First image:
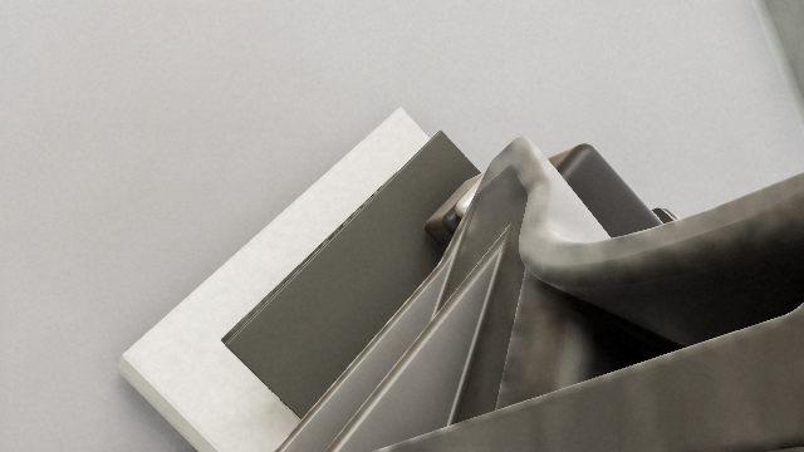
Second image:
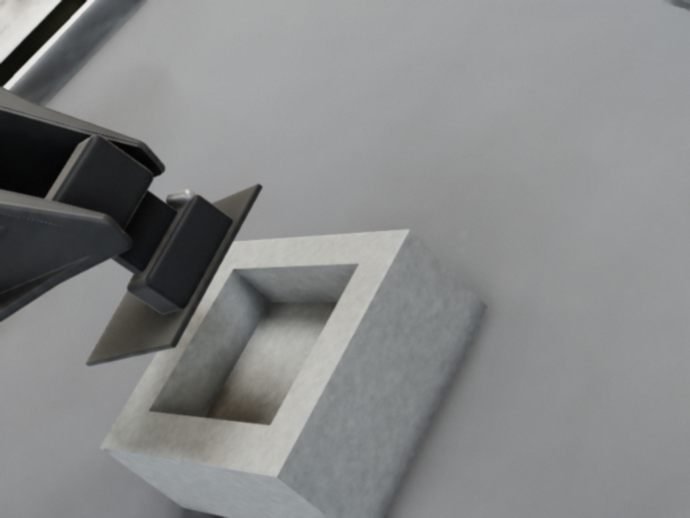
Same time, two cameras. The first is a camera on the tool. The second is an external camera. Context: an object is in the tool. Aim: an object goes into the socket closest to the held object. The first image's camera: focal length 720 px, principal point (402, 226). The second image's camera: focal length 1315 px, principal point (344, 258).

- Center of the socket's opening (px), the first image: (393, 326)
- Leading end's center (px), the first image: (427, 322)
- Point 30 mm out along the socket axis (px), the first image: (439, 309)
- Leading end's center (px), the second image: (172, 280)
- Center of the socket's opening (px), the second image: (250, 340)
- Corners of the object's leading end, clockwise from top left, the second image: (170, 224), (263, 186), (175, 348), (89, 367)
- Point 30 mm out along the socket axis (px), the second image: (188, 287)
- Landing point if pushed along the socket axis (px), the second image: (241, 337)
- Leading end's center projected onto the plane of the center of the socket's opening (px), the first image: (377, 339)
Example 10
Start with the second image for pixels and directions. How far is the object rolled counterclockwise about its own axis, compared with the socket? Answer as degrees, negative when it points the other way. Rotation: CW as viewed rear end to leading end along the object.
+2
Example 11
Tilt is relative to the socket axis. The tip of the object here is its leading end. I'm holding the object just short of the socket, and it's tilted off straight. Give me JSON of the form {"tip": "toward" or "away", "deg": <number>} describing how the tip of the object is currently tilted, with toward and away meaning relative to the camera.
{"tip": "toward", "deg": 8}
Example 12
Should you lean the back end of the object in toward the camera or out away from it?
toward
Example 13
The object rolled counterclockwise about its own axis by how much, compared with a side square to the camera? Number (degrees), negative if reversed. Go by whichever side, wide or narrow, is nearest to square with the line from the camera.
+20
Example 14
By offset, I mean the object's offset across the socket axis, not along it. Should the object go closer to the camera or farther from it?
Closer
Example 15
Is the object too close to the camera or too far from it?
Too far
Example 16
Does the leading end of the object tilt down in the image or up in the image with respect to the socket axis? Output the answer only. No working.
Up
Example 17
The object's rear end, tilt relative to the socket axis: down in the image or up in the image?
Down
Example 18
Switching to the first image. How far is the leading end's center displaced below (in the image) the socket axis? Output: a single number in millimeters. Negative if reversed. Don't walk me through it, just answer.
+1.9
